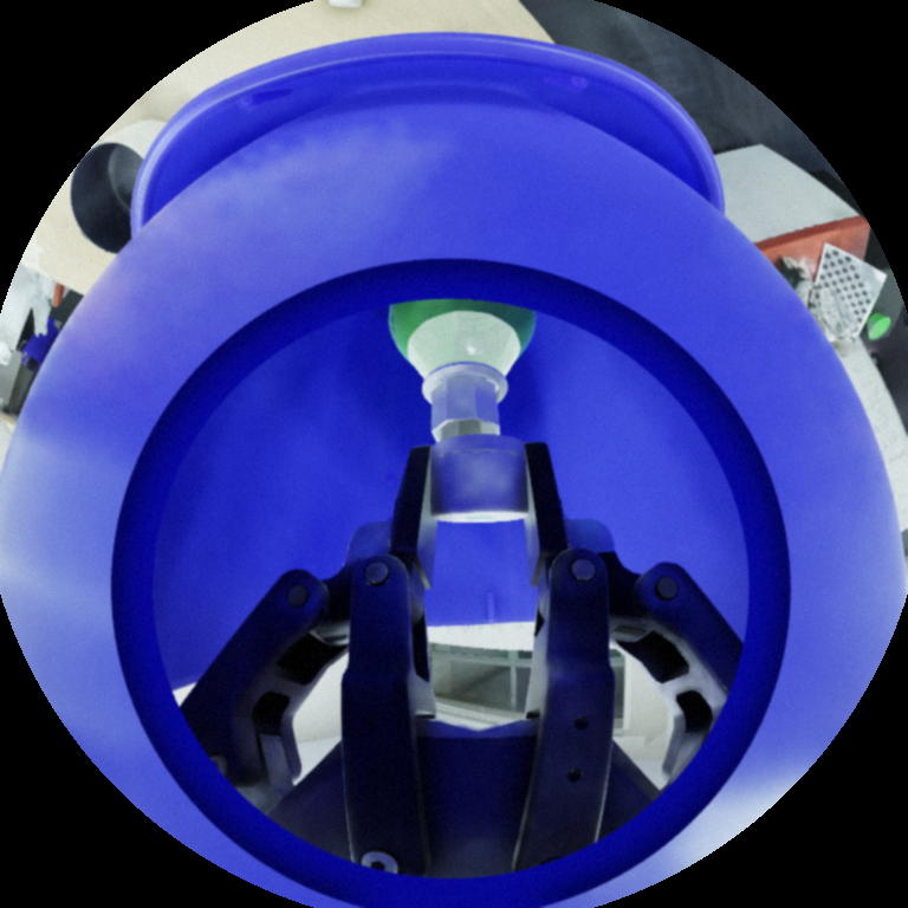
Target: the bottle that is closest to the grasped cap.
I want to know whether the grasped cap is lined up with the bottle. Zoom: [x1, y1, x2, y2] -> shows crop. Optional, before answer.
[360, 340, 590, 570]
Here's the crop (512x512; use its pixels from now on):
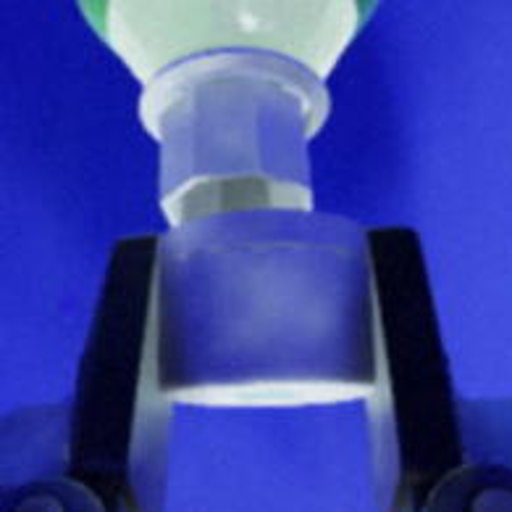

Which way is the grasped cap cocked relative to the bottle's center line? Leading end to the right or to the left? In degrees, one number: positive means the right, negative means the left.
1

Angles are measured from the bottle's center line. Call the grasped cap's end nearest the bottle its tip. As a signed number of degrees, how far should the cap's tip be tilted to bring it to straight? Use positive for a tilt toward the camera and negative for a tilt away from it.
-6°

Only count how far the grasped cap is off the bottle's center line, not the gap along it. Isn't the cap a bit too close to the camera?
Yes

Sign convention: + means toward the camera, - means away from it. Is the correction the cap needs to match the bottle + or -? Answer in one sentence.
The correction is -.

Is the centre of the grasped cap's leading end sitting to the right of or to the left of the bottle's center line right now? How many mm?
4 mm right

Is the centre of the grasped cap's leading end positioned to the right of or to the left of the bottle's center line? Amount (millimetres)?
4 mm right
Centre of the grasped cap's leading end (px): (265, 244)
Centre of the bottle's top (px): (238, 209)
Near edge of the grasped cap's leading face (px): (265, 204)
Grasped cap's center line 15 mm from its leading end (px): (268, 353)
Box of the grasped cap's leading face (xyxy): [156, 204, 372, 273]
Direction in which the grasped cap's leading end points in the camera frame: [-0.01, -0.95, 0.30]
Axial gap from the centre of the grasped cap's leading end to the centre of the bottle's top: 11 mm
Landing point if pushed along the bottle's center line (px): (261, 174)
